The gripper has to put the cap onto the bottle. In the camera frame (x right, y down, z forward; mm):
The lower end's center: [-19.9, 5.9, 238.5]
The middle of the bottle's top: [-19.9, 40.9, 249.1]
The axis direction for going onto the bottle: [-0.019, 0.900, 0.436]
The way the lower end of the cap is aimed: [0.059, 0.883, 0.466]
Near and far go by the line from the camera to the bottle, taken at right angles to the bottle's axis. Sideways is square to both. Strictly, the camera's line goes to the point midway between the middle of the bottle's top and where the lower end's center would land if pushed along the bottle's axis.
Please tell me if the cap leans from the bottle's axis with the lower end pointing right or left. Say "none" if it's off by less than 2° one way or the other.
right
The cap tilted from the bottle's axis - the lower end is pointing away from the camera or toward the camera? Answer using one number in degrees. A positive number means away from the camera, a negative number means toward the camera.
+1.6
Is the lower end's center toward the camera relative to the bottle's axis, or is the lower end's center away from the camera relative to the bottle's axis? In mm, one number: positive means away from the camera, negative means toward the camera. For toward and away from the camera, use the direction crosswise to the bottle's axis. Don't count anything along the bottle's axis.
+5.8
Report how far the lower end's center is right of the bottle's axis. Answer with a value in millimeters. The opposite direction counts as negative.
-0.2
